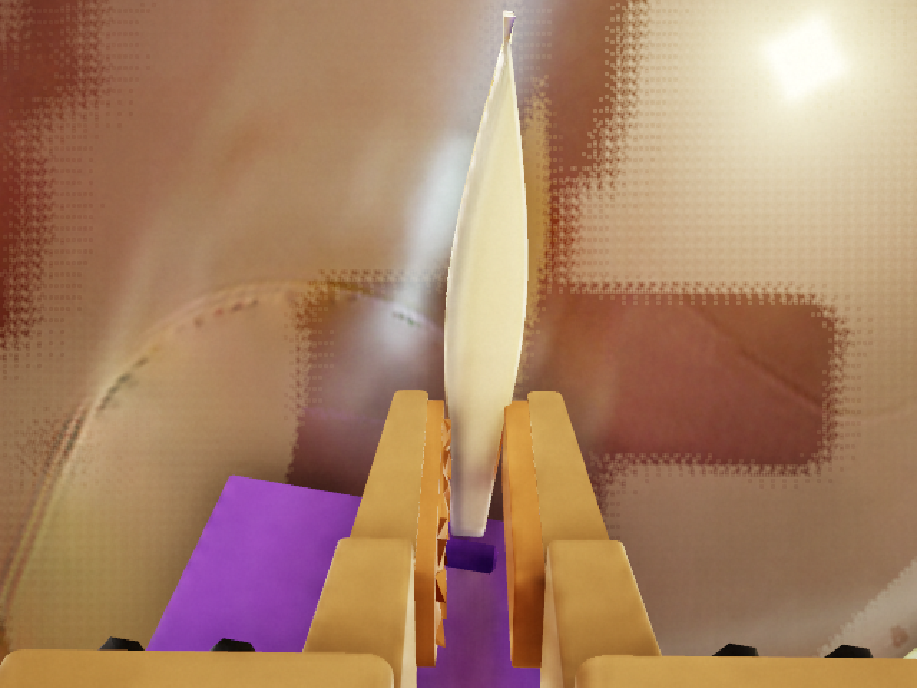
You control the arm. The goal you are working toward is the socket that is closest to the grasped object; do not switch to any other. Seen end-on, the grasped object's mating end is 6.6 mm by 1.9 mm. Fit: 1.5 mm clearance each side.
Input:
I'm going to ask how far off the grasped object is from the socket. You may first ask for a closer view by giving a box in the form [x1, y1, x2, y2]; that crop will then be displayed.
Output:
[340, 360, 590, 610]
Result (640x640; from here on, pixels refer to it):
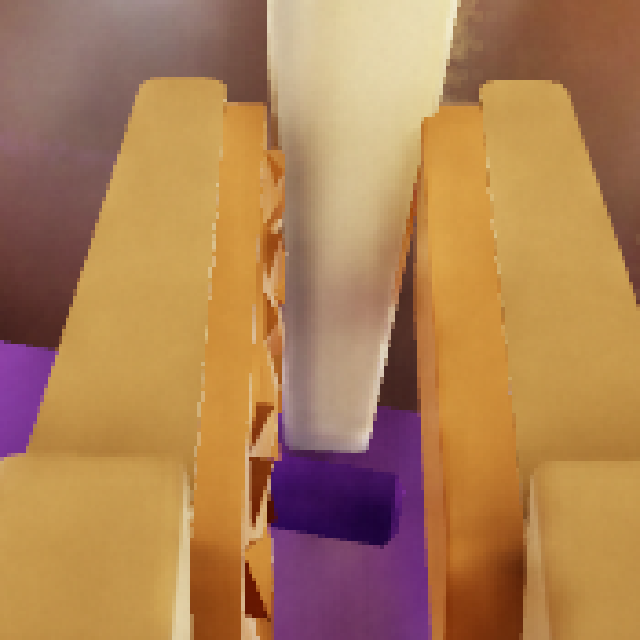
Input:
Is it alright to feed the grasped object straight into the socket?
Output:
Not yet. Swing the grasped object's back end 12° toward the viewer, pivoting on its leading end. Turn it 9° clockwise, as seen from its back end. Move the grasped object 2 mm toward the viewer. Then slide it straight in.
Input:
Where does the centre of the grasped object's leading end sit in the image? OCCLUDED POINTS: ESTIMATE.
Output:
(326, 441)
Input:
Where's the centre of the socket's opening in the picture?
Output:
(312, 496)
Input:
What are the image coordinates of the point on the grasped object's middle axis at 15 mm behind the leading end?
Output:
(344, 211)
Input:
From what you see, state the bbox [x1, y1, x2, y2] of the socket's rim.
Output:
[216, 445, 407, 549]
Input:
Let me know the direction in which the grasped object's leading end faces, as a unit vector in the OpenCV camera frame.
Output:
[-0.06, 0.87, 0.48]
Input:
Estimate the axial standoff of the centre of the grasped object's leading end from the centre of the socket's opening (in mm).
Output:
3 mm
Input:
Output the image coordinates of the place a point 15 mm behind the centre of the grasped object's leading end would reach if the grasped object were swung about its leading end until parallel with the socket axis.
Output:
(341, 250)
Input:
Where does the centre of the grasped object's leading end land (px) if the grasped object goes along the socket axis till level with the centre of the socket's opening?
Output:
(323, 473)
